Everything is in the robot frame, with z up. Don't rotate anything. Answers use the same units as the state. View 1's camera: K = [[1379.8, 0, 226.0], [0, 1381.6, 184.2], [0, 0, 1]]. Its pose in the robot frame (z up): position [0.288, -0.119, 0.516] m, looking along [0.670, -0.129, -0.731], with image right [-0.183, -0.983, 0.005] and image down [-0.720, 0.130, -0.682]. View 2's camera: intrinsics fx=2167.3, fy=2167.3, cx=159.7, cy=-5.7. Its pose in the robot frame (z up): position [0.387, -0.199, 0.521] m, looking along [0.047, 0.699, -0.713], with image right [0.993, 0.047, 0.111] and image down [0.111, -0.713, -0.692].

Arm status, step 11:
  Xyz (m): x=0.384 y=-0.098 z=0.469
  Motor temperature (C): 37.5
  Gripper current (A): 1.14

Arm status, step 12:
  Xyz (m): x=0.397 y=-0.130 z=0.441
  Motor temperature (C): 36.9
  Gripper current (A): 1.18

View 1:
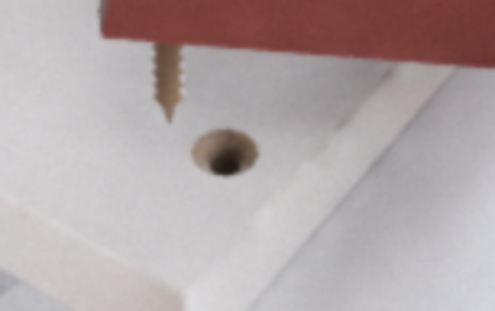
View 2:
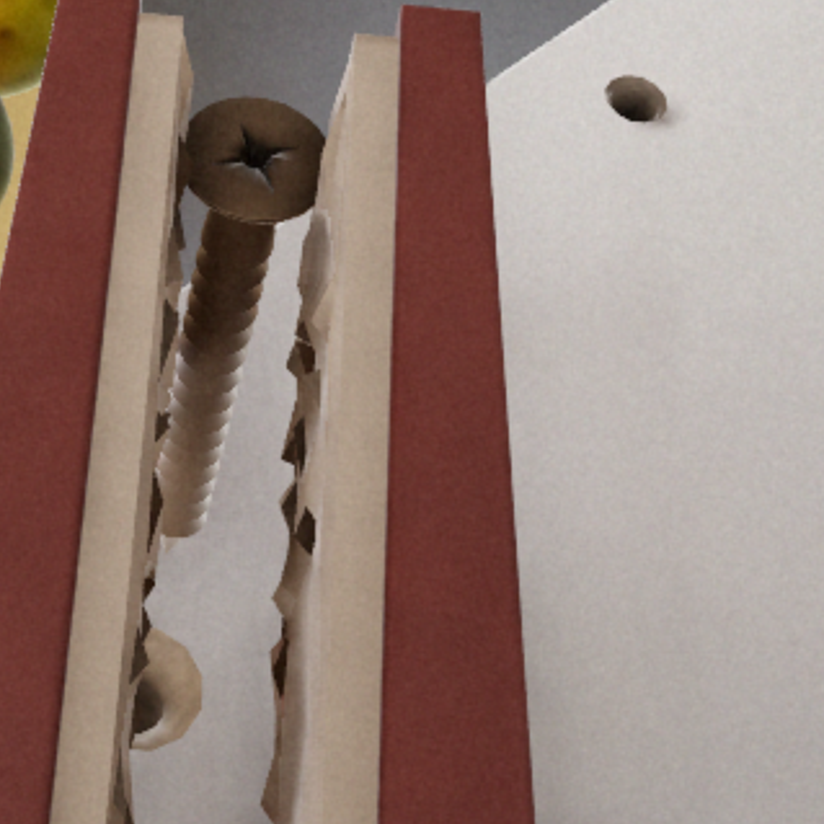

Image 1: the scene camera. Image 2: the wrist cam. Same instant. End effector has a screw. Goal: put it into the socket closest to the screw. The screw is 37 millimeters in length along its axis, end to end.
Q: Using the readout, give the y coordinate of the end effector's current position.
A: -0.130

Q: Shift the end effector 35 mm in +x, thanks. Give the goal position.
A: x=0.432 y=-0.130 z=0.441

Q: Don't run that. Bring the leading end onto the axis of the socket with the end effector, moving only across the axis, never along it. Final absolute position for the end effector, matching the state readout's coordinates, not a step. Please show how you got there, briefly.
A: Now at x=0.397 y=-0.130 z=0.441
Move by x=-0.001 y=-0.006 z=0.000
x: 0.397 - 0.001 = 0.396
y: -0.130 - 0.006 = -0.136
z: 0.441 + 0.000 = 0.441
Final answer: x=0.396 y=-0.136 z=0.441
